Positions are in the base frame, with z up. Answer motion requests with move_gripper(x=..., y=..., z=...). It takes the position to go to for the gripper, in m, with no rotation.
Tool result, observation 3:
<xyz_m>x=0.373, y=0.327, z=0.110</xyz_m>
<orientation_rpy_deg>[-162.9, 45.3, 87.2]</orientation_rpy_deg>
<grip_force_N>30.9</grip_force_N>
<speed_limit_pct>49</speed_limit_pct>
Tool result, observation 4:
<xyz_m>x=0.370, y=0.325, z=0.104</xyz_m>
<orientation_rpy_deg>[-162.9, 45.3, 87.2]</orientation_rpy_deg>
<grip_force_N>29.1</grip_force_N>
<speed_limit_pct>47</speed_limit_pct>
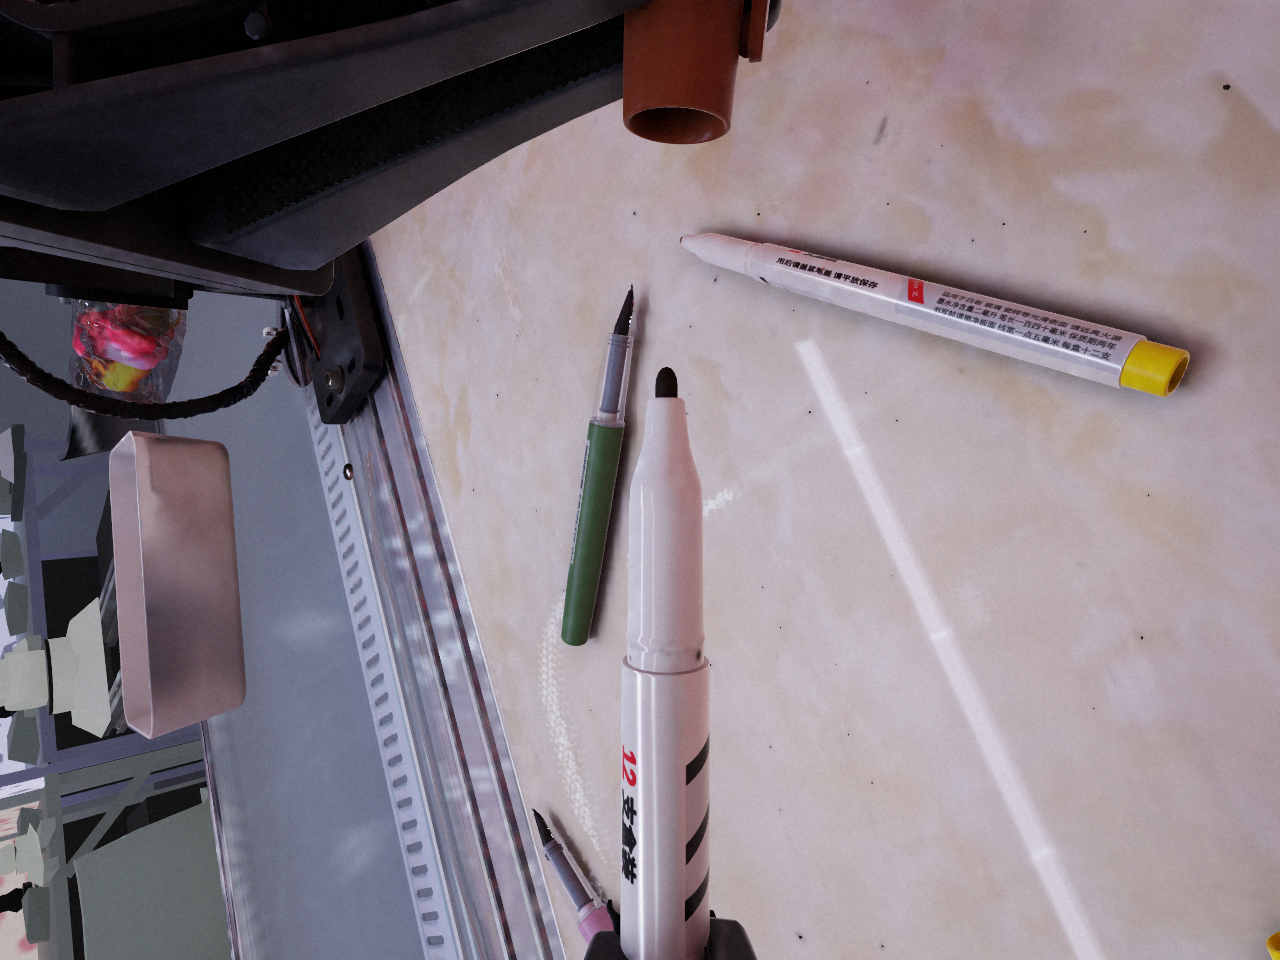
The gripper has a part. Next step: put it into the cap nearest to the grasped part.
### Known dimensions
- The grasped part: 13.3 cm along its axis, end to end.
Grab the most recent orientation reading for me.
[-162.9, 45.3, 87.2]
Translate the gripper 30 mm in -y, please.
move_gripper(x=0.370, y=0.295, z=0.104)
